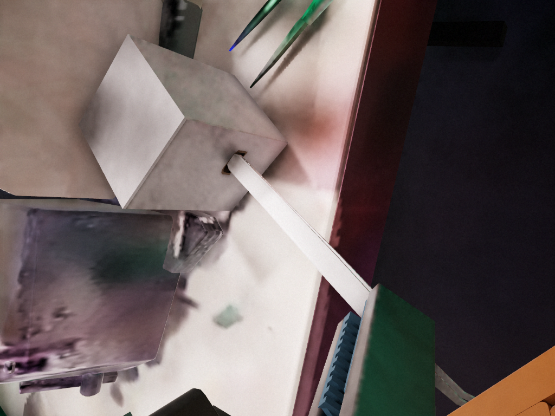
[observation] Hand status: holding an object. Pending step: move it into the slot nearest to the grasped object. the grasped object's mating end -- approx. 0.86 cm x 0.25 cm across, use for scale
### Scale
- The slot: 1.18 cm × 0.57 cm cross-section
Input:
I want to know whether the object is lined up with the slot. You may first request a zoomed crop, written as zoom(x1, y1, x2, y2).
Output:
zoom(170, 140, 270, 240)
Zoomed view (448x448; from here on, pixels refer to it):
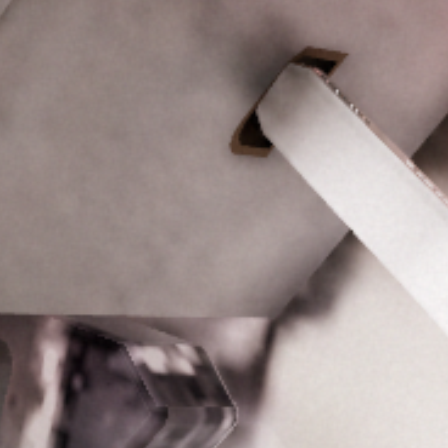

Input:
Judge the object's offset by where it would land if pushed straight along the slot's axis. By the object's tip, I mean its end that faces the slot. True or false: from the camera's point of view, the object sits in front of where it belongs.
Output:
True

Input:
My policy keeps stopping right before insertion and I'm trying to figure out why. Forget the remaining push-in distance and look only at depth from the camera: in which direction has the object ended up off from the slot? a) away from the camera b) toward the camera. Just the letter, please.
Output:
b

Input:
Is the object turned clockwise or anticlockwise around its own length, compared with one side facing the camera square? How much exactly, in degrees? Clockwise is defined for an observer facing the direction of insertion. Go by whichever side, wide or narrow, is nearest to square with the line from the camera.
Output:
24° anticlockwise

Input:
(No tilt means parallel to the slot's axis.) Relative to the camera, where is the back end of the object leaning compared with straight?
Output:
Away from the camera

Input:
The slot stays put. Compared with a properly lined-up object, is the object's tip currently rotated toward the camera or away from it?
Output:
The tip is rotated 5° toward the camera.

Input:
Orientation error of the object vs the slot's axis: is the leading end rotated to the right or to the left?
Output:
left

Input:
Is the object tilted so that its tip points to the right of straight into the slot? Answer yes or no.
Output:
no

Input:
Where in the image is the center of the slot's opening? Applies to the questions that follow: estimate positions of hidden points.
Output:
[282, 102]

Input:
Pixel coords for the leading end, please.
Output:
[276, 87]

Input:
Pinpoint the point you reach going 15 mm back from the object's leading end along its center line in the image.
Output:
[379, 194]

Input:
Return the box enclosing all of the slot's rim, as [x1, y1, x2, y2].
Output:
[239, 56, 338, 148]

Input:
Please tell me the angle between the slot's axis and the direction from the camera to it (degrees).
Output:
58

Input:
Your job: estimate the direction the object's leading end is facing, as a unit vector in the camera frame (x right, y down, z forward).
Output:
[-0.65, -0.69, 0.31]

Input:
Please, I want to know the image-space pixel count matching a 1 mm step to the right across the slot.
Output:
10.5

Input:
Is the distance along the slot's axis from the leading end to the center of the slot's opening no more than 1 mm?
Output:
yes

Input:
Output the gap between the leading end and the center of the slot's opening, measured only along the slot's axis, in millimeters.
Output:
1

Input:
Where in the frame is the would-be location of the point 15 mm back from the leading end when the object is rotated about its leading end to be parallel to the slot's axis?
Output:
[358, 201]

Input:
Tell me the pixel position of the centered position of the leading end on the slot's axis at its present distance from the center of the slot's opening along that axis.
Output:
[285, 106]

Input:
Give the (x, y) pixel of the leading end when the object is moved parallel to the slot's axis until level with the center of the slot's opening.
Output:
[273, 83]
